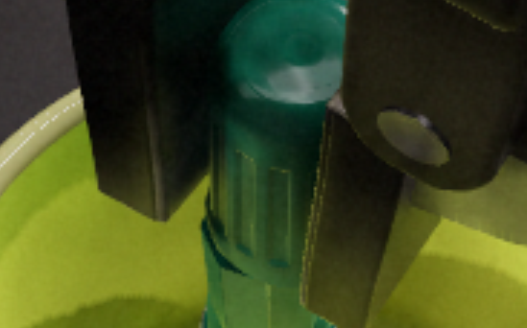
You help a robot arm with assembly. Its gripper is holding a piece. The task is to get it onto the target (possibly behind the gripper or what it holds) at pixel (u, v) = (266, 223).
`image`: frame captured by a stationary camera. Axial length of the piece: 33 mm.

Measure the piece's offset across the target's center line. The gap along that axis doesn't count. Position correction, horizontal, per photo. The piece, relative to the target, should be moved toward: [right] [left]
Left
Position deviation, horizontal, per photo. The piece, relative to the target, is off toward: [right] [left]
Right
